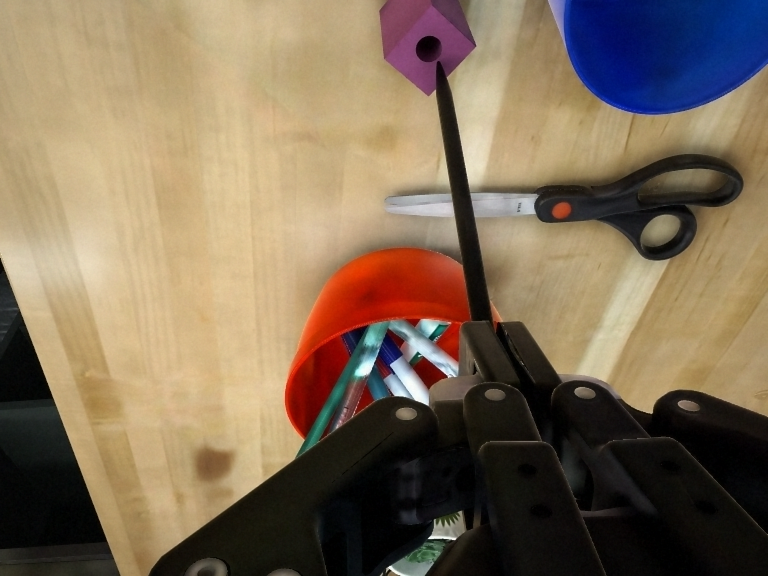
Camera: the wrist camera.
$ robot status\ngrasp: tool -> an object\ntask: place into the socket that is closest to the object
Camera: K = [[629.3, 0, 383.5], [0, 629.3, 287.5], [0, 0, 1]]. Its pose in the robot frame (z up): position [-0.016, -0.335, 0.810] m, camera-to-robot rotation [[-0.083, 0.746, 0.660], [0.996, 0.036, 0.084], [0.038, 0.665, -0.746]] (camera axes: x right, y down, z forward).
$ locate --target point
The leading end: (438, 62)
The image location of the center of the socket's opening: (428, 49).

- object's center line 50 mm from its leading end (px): (452, 146)
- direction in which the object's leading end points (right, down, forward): [-0.05, -0.80, 0.60]
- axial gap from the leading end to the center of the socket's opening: 1 mm
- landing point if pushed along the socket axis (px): (438, 62)
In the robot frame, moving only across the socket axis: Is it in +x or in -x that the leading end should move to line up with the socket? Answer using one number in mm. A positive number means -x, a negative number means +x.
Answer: 5
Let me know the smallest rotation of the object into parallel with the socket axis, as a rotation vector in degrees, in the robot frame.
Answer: [1, -11, 0]
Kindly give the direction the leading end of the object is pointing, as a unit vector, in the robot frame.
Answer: [-0.20, -0.02, -0.98]
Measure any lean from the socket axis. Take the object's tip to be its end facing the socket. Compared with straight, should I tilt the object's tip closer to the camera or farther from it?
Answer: Farther from the camera.
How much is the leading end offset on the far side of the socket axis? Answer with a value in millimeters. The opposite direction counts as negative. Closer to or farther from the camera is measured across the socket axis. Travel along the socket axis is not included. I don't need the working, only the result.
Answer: 6
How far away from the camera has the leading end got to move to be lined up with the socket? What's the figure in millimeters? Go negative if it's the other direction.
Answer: -6
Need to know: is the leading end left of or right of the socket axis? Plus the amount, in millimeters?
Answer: right, 2 mm
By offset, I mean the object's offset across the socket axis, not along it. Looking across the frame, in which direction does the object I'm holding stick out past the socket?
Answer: To the right.
